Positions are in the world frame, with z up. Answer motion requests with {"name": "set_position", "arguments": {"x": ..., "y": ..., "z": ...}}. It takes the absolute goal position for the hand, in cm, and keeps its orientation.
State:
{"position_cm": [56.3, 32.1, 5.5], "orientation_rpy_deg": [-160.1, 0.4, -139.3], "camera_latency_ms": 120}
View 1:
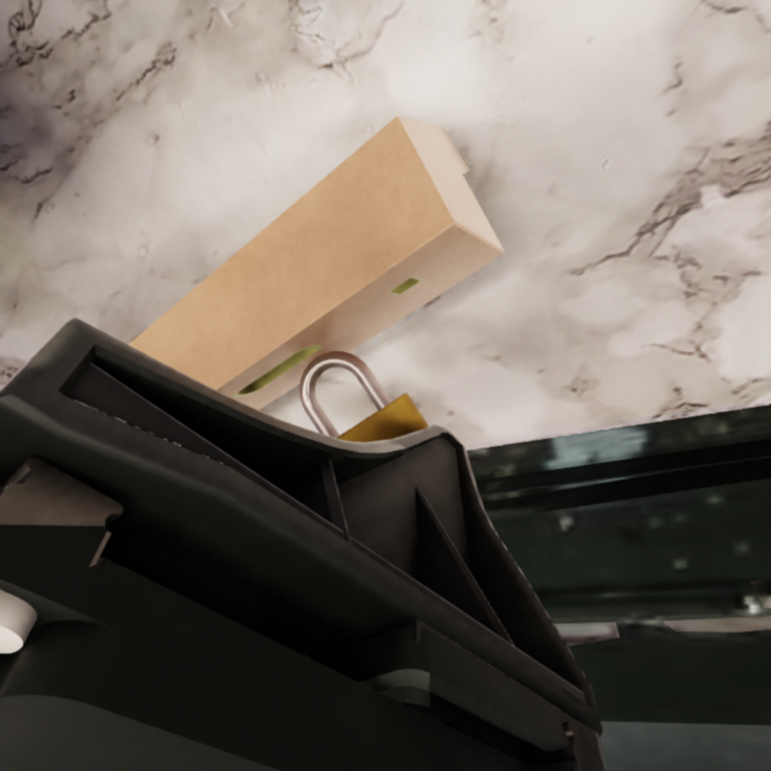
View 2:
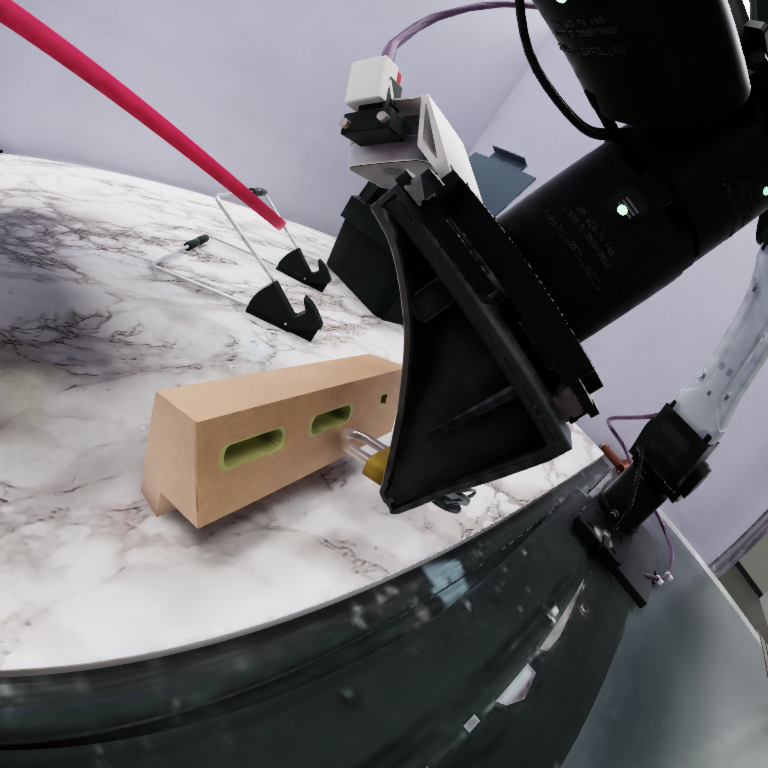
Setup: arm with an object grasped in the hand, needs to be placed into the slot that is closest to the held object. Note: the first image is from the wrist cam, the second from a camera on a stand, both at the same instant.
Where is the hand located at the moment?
[56.3, 32.1, 5.5]
